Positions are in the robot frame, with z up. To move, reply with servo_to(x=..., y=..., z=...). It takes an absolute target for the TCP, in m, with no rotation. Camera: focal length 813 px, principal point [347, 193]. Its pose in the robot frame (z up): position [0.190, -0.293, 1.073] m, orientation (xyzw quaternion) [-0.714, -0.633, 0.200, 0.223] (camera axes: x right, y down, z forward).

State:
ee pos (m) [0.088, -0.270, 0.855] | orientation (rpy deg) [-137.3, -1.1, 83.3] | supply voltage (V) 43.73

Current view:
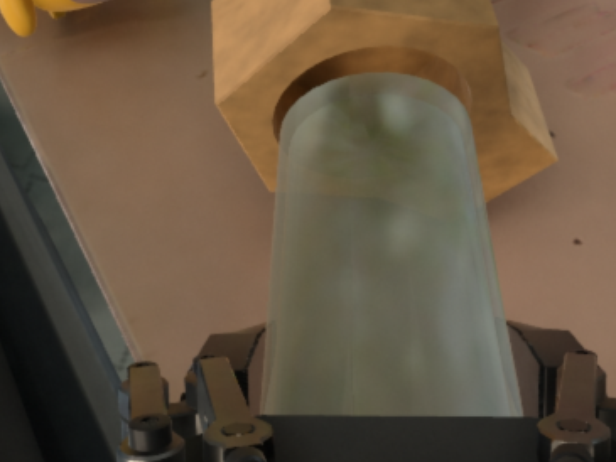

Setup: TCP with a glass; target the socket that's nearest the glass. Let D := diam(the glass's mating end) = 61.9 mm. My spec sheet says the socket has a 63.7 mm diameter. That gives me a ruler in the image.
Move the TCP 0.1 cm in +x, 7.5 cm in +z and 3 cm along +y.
servo_to(x=0.089, y=-0.240, z=0.930)
